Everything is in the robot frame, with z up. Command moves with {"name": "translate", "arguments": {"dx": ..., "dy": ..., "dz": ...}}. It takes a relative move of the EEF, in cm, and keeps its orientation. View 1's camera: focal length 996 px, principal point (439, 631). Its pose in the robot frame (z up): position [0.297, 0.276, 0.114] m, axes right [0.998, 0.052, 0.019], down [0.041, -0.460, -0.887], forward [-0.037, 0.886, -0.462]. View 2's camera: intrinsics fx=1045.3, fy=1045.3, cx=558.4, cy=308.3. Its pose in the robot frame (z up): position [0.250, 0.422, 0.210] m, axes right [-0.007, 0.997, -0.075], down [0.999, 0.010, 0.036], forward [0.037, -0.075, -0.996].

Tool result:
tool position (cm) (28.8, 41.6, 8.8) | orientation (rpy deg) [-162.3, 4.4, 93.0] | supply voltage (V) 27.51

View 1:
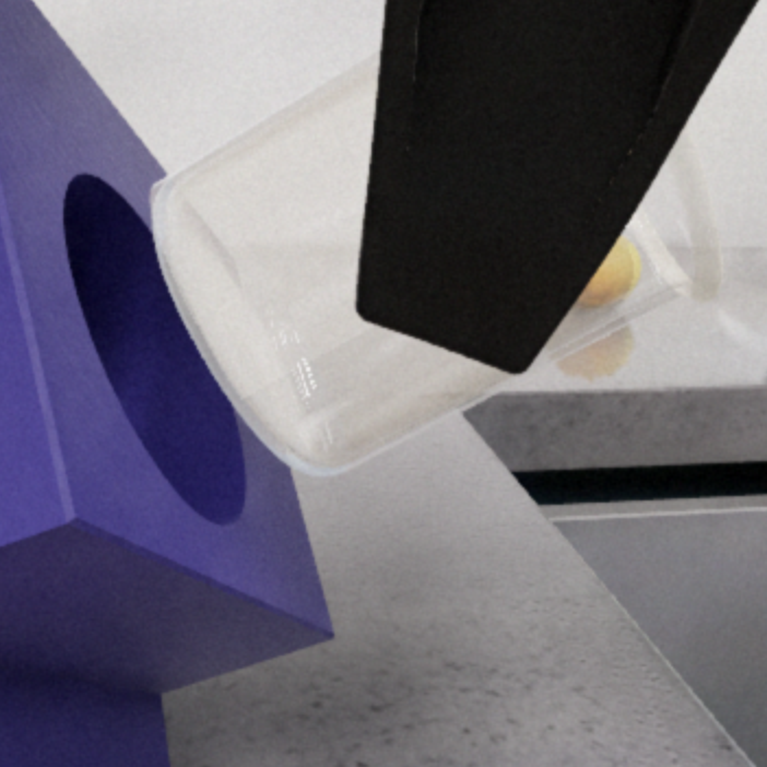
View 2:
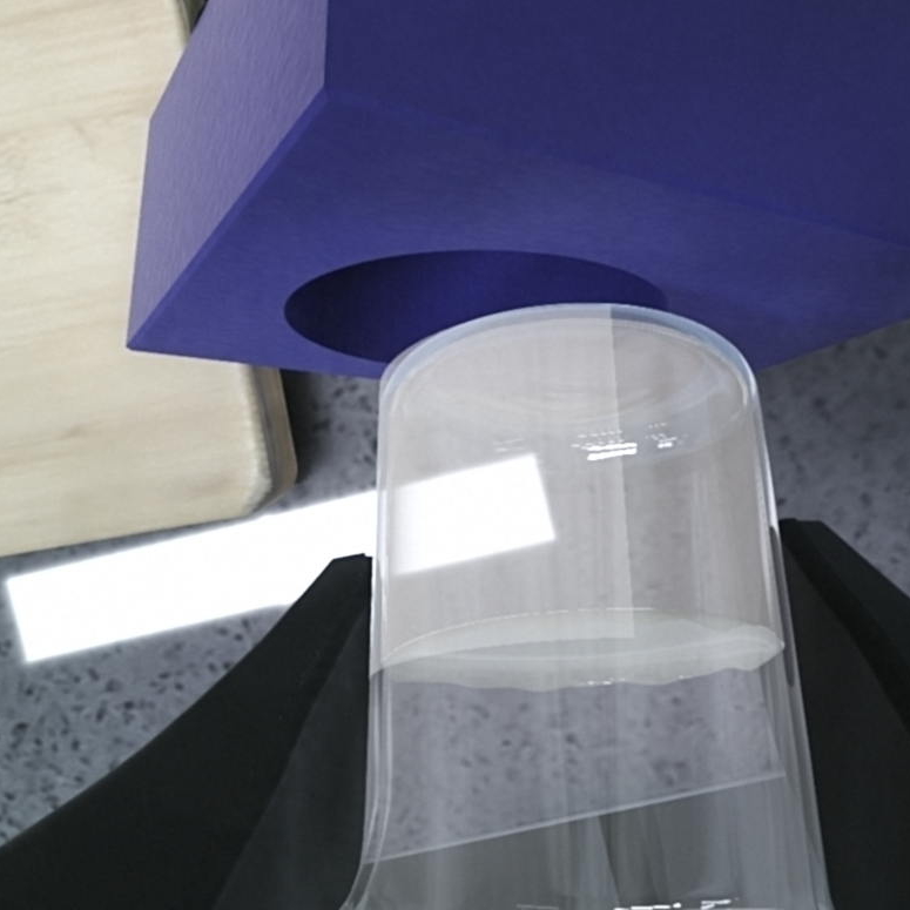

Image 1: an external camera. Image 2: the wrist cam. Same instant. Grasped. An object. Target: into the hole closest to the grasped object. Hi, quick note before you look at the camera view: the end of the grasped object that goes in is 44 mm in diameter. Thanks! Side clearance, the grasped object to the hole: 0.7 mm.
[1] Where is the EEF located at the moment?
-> (28.8, 41.6, 8.8)
